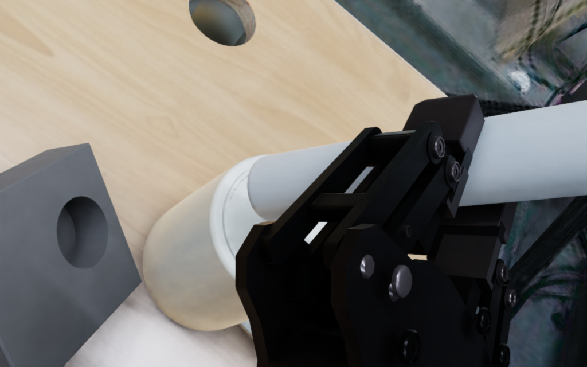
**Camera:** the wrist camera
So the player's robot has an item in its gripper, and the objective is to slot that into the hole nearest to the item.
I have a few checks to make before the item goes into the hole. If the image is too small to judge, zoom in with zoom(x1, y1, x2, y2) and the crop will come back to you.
zoom(30, 0, 390, 360)
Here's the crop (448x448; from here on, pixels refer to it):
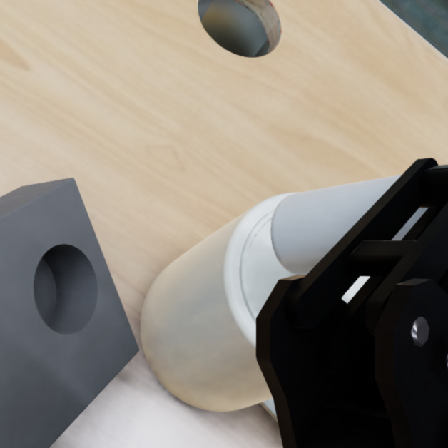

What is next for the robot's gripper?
Tilt the item's tail end 17° to the far side, pivoting on its leading end. Move the item 8.8 mm toward the bottom of the picture. Then push it straight in.

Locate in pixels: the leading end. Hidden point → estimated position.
(295, 235)

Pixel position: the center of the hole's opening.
(67, 289)

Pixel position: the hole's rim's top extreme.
(63, 244)

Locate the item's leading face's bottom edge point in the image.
(300, 276)

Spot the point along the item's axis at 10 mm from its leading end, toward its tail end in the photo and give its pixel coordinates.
(323, 232)

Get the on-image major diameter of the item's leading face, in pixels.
82 px

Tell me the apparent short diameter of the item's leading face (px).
52 px

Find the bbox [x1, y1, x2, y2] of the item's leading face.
[268, 195, 320, 276]

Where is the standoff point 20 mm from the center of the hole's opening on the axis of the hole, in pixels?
(117, 283)

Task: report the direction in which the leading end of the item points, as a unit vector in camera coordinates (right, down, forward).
[-0.80, 0.11, 0.59]

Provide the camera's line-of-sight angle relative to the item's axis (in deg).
51°

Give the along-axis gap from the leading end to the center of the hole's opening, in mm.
83.7 mm

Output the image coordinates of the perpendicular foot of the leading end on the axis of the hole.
(299, 265)

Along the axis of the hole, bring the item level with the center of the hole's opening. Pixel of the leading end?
(65, 262)
